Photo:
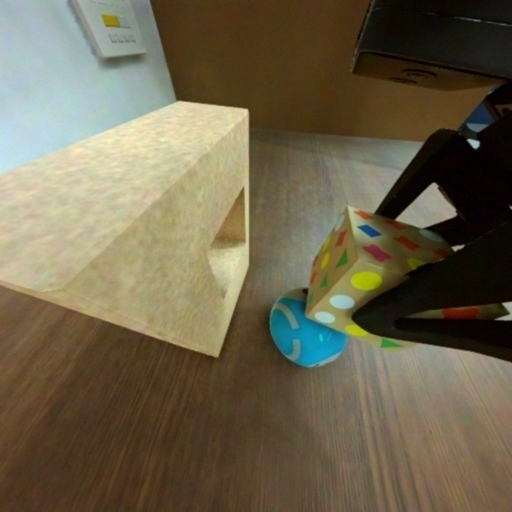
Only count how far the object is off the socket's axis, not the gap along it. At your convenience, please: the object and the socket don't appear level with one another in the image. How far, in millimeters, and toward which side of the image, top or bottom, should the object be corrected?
Toward the bottom, 3.8 mm
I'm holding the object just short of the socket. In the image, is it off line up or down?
up
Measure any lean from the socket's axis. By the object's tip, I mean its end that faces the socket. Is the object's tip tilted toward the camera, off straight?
No.
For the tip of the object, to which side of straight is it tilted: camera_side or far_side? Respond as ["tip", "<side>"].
["tip", "far_side"]
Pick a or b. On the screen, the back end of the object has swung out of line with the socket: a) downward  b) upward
a
